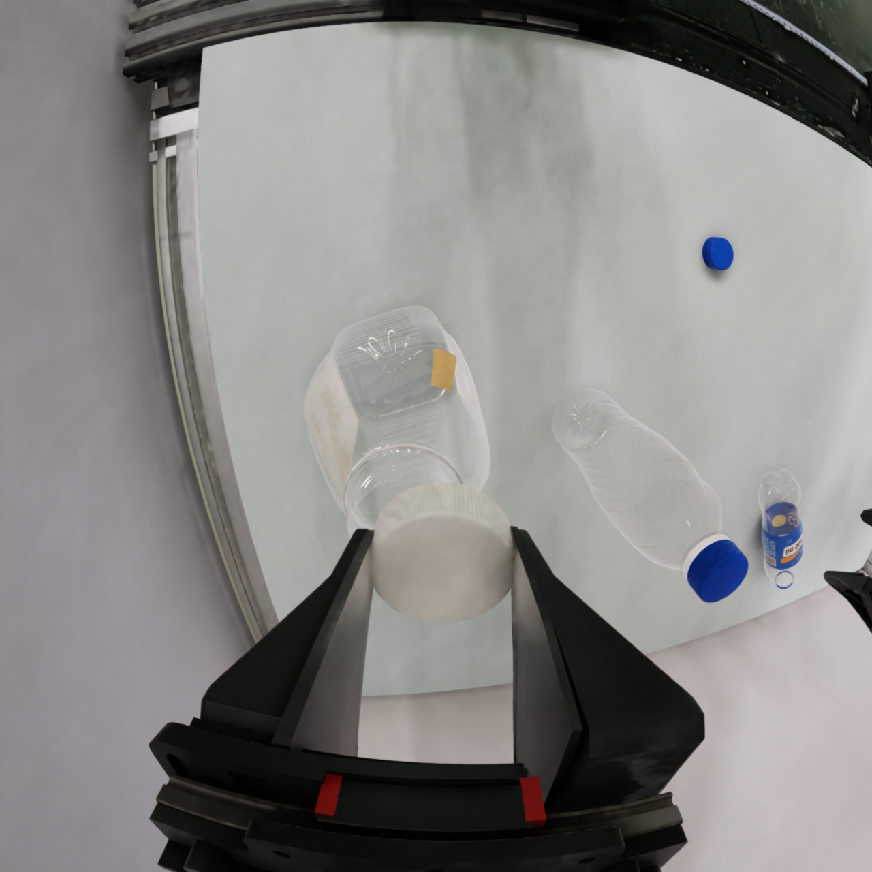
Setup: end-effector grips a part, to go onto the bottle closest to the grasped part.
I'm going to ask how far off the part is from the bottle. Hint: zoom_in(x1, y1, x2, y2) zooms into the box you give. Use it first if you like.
zoom_in(250, 360, 550, 660)
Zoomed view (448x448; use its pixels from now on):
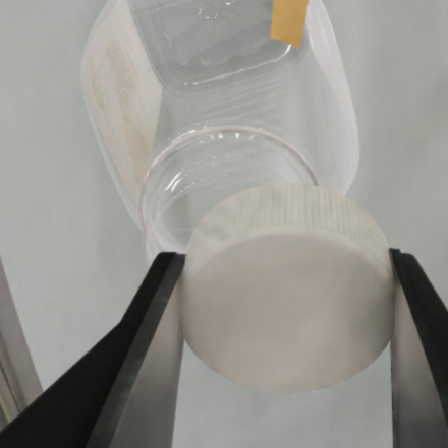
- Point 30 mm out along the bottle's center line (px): (241, 349)
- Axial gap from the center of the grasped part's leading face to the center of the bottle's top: 5.7 mm
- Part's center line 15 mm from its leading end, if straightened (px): (297, 319)
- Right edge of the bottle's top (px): (320, 239)
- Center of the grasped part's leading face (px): (287, 271)
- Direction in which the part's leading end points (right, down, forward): [0.02, -0.38, 0.92]
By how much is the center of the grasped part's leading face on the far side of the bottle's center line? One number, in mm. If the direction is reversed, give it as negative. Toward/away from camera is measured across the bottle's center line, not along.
3.1
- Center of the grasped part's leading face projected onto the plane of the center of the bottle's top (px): (284, 255)
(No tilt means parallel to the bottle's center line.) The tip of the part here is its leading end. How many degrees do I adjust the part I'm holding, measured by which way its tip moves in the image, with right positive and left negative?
-7°
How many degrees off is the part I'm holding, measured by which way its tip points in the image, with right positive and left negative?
7°
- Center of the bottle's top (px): (233, 250)
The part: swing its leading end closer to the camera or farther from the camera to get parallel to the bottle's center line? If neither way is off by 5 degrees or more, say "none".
none
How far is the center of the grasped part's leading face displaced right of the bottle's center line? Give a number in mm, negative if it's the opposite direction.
10.8
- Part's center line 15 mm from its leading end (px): (287, 318)
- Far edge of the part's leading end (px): (295, 346)
